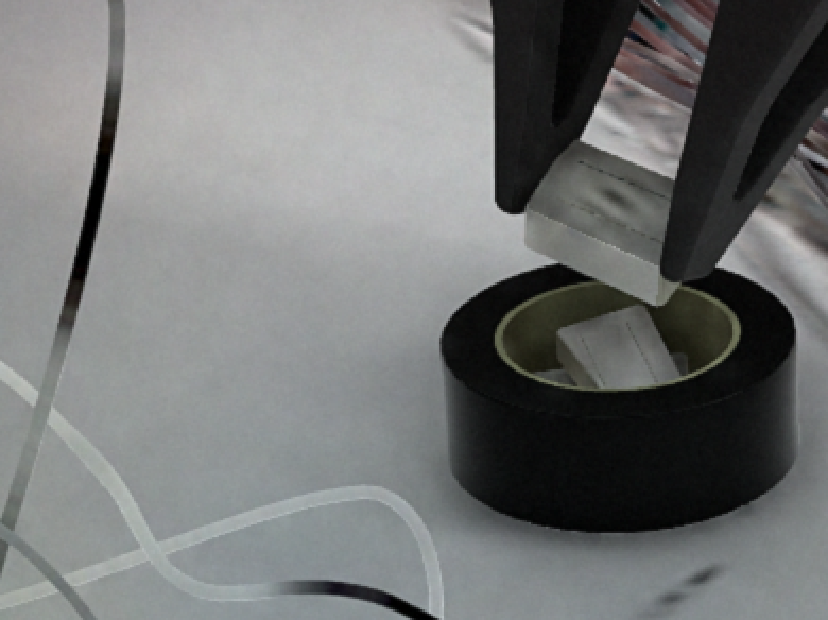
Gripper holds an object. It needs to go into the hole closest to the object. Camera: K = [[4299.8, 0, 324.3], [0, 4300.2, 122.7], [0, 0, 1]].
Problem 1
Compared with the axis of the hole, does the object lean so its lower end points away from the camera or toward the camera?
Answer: Away

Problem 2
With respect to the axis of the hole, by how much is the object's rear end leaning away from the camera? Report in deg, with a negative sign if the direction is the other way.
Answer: -14
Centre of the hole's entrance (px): (617, 333)
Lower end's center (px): (612, 242)
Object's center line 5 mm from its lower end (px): (615, 218)
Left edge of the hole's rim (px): (501, 338)
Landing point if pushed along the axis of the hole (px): (617, 334)
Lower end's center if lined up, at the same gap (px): (612, 240)
